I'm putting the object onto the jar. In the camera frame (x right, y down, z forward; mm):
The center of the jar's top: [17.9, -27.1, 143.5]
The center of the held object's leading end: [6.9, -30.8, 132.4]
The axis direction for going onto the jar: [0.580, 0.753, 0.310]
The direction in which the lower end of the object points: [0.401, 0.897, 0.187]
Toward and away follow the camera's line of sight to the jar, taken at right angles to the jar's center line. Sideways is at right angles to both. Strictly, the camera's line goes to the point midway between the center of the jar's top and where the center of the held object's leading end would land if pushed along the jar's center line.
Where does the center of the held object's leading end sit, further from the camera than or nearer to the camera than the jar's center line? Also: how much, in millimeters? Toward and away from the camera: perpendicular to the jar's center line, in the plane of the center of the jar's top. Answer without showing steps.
9 mm nearer
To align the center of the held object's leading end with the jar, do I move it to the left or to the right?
Right
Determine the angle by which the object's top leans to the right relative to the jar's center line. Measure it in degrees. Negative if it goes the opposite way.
12
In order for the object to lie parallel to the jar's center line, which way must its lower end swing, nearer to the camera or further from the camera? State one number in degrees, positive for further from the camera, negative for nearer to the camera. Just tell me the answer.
10
